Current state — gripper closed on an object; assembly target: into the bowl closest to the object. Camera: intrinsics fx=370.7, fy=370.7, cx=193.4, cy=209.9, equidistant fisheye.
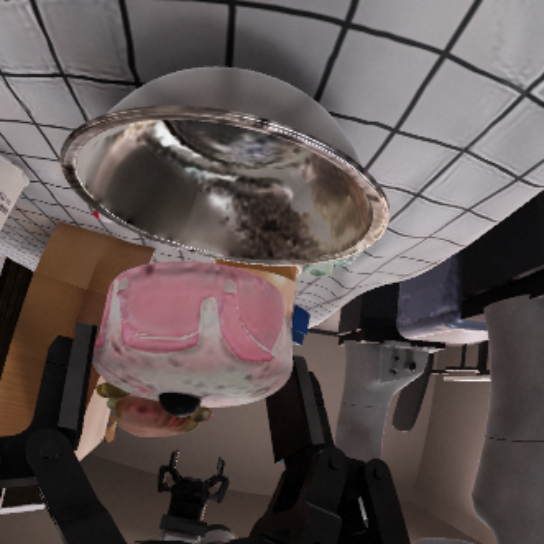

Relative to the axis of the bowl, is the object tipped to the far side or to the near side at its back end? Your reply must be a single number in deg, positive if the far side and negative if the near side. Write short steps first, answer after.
If it were straight, the object would be seen about 81° from end-on
It's seen about 69° from end-on
Its back end leans 81 - 69 = 12° to the near side, so its leading end points to the far side
Answer: -12
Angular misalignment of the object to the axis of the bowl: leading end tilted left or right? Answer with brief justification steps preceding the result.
Leading end at (199, 297)
50 mm back along its center line: (188, 430)
If it were straight, that would be at (169, 424)
The difference has a component of 18.9 px right
At about 2.85 px/mm, that's 18.9 / 2.85 = 6.6 mm
Its back end leans asin(6.6 / 50) = 8° that way, so its leading end points left
Answer: left
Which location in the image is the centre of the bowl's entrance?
(218, 215)
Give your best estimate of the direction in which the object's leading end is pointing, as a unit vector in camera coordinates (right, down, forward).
[0.08, -0.82, 0.57]
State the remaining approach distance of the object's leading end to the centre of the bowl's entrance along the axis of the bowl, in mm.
34.3 mm
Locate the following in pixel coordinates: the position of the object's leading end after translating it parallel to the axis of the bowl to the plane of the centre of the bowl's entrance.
(217, 215)
